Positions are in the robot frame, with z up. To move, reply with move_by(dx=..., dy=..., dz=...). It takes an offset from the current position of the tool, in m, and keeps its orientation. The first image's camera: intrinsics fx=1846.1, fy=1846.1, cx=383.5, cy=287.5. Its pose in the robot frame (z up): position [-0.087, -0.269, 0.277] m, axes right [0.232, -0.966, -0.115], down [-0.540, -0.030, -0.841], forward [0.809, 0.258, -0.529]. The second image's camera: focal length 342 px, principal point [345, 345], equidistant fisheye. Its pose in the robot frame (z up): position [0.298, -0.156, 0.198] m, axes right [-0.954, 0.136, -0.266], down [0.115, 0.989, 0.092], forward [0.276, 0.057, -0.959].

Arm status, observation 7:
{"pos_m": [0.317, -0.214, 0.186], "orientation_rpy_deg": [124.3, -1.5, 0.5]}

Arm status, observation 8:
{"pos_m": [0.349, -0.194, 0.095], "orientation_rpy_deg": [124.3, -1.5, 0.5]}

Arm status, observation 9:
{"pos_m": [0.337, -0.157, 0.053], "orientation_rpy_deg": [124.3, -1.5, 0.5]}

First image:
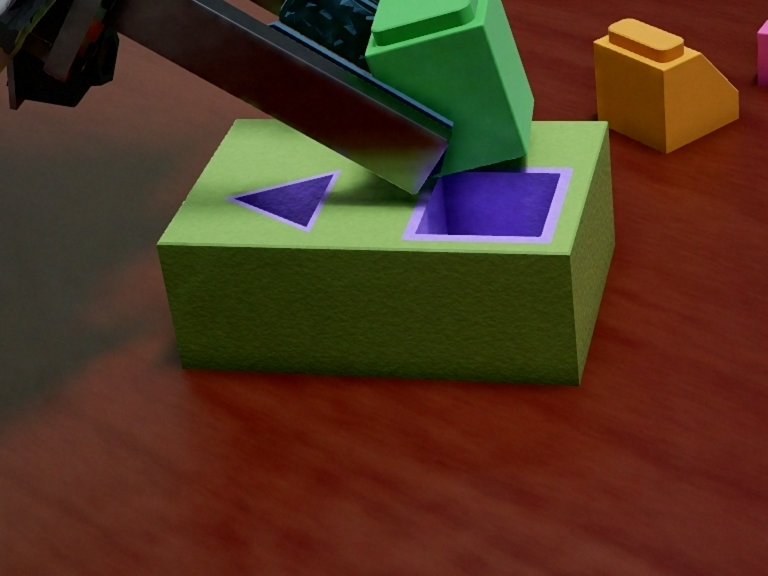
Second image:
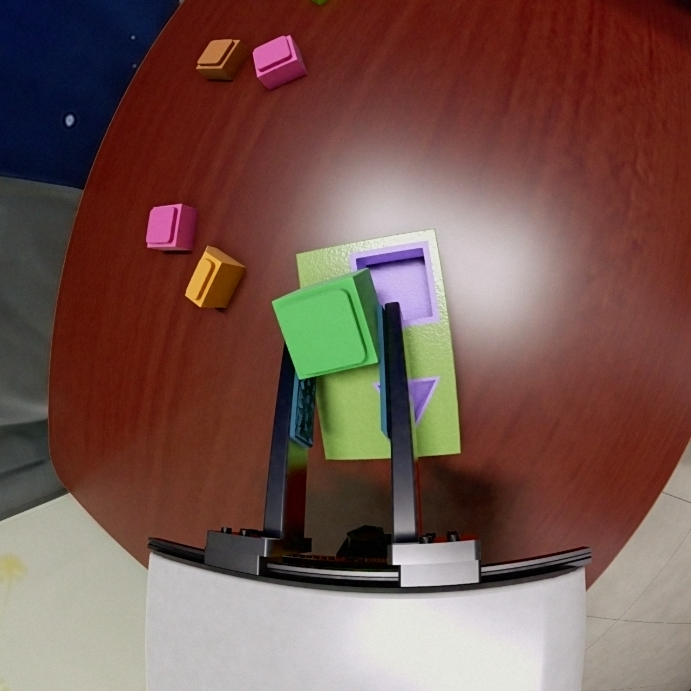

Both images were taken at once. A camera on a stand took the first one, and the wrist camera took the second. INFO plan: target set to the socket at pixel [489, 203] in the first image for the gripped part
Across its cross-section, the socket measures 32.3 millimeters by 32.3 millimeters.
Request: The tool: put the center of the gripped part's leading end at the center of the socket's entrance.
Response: move_by(dx=-0.023, dy=-0.008, dz=-0.006)

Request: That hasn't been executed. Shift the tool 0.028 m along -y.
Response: move_by(dx=0.000, dy=-0.028, dz=0.000)

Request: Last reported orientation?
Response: [124.3, -1.5, 0.5]
